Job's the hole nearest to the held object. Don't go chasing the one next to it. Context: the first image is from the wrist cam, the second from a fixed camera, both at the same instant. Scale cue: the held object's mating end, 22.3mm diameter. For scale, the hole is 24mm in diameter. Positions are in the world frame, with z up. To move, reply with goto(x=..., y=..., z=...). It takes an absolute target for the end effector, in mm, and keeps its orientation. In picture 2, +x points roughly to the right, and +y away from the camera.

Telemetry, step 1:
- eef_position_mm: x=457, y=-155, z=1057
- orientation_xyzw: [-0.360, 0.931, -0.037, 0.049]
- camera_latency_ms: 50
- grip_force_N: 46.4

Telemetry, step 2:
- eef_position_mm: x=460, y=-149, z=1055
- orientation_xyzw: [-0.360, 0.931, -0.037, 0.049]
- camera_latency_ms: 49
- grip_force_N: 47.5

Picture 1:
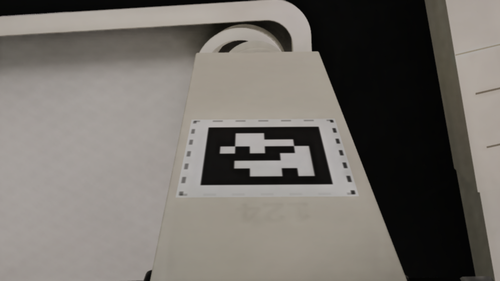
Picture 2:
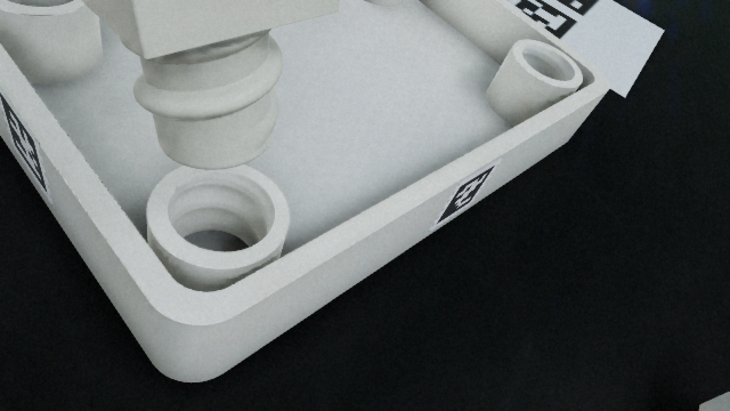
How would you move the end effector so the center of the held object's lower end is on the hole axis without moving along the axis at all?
goto(x=462, y=-141, z=1055)
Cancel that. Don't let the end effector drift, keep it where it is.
goto(x=460, y=-149, z=1055)
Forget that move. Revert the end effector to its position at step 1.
goto(x=457, y=-155, z=1057)
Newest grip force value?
47.5 N
